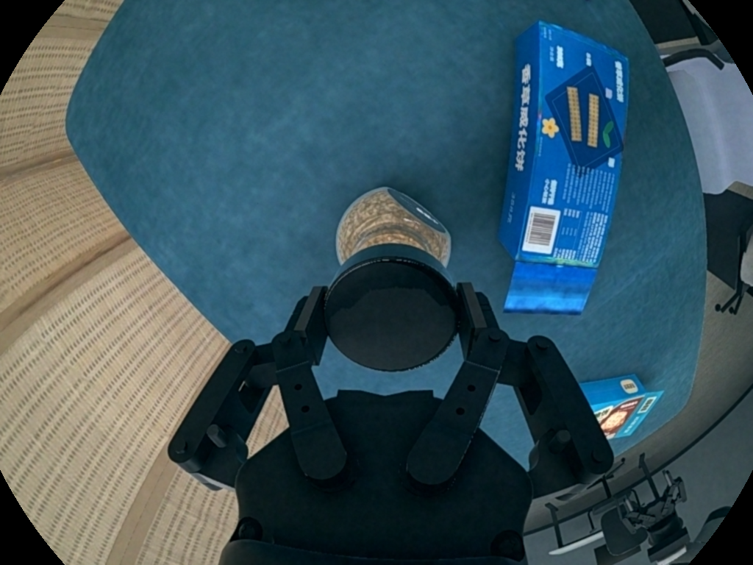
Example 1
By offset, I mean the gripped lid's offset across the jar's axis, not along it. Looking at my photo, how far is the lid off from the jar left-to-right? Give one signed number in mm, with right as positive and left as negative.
+1.7 mm
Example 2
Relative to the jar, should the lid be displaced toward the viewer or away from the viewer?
Away from the viewer
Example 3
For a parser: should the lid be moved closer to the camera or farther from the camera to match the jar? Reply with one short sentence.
It should be moved farther from the camera.
